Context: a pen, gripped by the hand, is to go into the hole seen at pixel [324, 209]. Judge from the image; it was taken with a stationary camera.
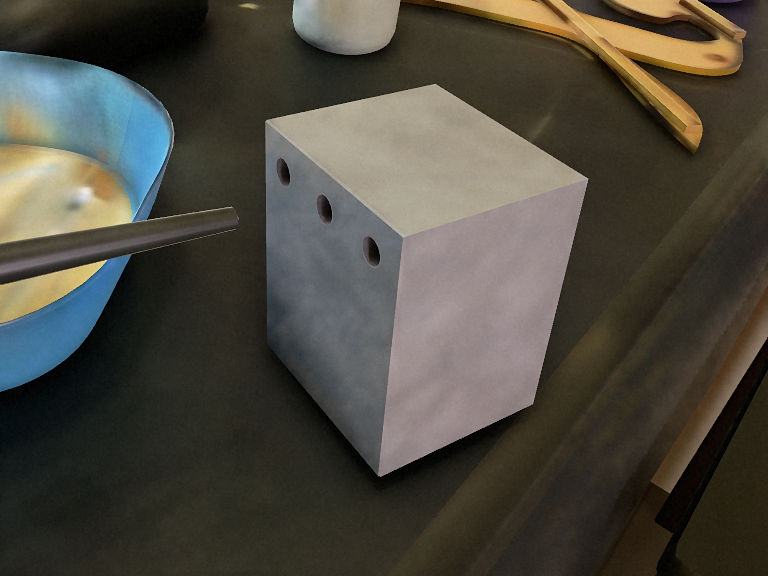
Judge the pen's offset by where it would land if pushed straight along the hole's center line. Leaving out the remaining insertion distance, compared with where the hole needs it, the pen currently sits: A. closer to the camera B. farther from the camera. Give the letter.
A
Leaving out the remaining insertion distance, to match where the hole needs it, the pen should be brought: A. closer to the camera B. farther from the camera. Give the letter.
B
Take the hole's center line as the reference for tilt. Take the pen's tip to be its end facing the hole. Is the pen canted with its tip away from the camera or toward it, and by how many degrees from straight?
Tip away from the camera, 3°
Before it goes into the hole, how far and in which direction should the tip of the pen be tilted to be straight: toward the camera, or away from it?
3° toward the camera
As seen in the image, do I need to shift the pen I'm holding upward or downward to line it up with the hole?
downward
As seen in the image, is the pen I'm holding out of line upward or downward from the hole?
upward
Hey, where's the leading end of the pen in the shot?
[238, 217]
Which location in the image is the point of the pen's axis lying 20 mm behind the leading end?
[126, 239]
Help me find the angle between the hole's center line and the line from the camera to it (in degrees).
63
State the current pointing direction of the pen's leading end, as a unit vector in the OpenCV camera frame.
[0.81, -0.22, 0.55]
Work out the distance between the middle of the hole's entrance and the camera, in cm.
16.7 cm
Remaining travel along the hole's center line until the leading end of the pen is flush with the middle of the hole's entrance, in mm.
20.4 mm
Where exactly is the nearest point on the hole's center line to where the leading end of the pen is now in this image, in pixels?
[228, 236]
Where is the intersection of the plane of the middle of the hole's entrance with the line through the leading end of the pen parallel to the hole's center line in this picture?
[337, 190]
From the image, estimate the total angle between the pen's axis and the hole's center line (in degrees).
5
